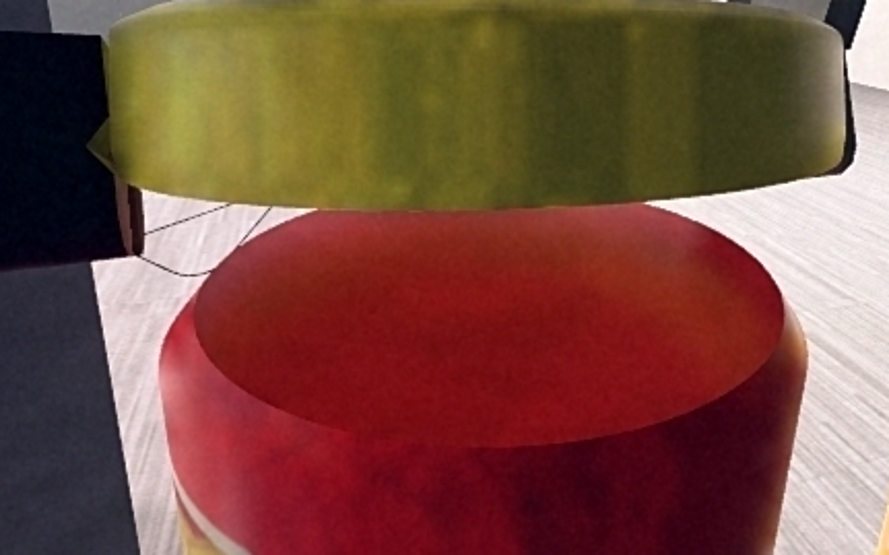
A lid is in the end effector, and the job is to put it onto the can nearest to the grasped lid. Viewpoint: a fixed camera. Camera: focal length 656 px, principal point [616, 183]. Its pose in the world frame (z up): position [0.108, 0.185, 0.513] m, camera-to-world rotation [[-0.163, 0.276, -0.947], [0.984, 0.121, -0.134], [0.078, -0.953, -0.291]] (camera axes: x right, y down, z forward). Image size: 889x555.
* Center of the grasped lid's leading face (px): [510, 147]
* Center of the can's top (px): [511, 265]
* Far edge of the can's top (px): [513, 182]
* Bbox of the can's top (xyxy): [182, 183, 793, 456]
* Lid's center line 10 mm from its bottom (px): [507, 58]
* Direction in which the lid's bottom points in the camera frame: [0.00, 0.99, 0.16]
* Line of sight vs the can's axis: 66 deg
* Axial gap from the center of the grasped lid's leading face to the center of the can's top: 12.7 mm
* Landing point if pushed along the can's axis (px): [507, 249]
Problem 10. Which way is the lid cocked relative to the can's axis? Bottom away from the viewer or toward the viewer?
Toward
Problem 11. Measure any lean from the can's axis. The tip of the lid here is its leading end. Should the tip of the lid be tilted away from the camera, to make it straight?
Yes
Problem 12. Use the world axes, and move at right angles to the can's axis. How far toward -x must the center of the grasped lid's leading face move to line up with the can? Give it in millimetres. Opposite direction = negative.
-4.0
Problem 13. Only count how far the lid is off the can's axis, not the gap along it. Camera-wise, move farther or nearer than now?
Nearer
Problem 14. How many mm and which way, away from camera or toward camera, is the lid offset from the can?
4.4 mm away from the camera.
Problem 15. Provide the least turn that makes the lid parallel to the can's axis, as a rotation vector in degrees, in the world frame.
[-6, 7, 0]
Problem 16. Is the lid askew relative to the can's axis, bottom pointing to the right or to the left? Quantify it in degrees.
3 deg right
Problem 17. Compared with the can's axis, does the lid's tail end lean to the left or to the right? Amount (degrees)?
3 deg left
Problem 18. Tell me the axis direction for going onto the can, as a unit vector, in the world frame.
[0.00, 0.00, -1.00]
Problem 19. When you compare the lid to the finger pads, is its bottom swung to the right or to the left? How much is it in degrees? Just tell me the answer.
0 deg
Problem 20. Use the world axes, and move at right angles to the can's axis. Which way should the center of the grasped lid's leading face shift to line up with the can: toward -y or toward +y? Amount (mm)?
1.8 mm +y
